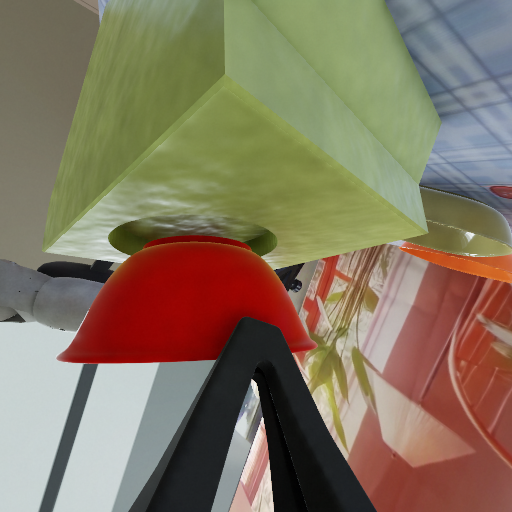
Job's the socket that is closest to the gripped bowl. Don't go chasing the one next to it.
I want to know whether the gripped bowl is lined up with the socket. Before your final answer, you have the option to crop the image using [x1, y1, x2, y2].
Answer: [0, 130, 300, 430]
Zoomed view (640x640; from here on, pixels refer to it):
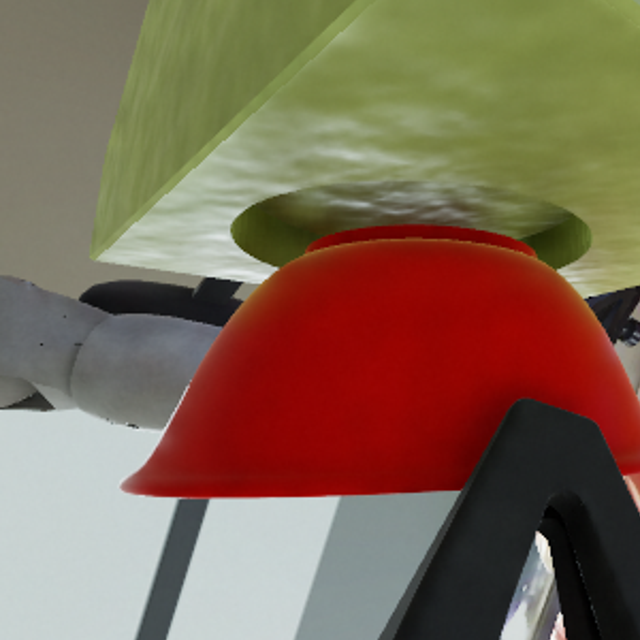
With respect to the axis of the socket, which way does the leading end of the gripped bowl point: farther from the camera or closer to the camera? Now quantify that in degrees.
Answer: Closer, 1°
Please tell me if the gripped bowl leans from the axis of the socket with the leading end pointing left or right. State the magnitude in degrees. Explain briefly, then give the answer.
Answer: Leading end at (424, 260)
30 mm back along its center line: (422, 386)
If it were straight, that would be at (423, 386)
The difference has a component of 0.5 px left
At about 4.45 px/mm, that's 0.5 / 4.45 = 0.1 mm
Its tail end leans asin(0.1 / 30) = 0° that way
Final answer: 0°
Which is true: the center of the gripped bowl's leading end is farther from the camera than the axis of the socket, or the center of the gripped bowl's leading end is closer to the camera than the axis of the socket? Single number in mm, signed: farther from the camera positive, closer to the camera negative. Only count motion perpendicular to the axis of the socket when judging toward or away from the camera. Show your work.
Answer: Leading end at (424, 260), socket at (421, 248)
Gap along the axis ≈ 0.9 mm
Pushed straight in, it lands at (424, 257)
Its miss has a component of 8.1 px farther from the camera
Scale that way ≈ 1.22 px/mm
Offset = 8.1 / 1.22 = 6.6 mm
Final answer: 6.6
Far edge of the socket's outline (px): (421, 288)
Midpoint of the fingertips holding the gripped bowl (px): (553, 421)
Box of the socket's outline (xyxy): [232, 180, 591, 288]
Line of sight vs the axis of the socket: 73°
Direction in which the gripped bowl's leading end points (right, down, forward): [-0.03, -0.97, 0.25]
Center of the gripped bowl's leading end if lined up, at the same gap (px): (421, 252)
